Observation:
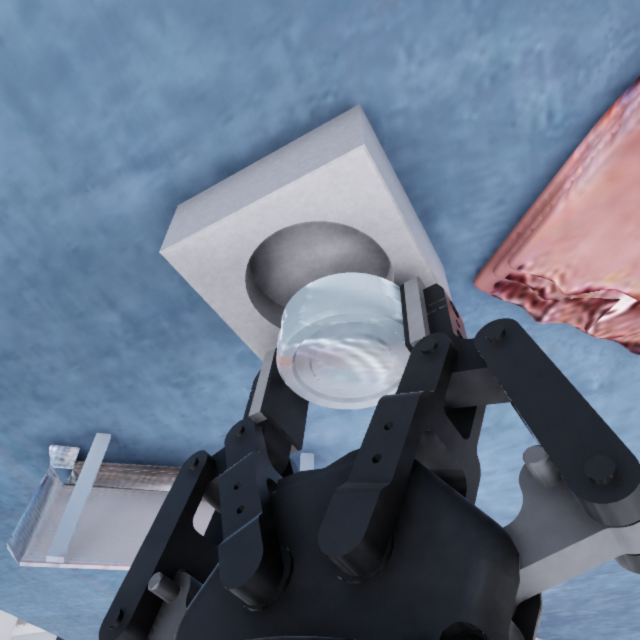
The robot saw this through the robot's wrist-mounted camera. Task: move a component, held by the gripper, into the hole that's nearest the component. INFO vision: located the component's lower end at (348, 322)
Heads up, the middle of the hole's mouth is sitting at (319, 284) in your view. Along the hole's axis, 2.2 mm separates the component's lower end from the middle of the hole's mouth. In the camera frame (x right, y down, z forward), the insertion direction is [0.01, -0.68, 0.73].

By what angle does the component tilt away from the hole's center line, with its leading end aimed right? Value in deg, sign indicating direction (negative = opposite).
-1
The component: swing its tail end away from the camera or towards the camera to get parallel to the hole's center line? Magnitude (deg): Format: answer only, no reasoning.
1 degree towards
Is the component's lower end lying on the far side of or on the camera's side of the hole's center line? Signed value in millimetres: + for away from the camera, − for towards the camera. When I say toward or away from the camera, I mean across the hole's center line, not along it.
+16.7
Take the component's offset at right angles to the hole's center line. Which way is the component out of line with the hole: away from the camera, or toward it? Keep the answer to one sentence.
It is out of line away from the camera.
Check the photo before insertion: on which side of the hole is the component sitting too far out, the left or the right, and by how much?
The right, 10.6 mm
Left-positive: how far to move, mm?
10.6 mm
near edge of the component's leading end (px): (349, 269)
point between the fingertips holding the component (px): (352, 338)
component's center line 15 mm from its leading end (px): (350, 351)
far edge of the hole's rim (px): (321, 337)
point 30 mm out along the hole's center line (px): (318, 344)
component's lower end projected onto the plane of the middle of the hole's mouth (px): (348, 318)
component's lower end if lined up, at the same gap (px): (319, 288)
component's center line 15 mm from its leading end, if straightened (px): (349, 350)
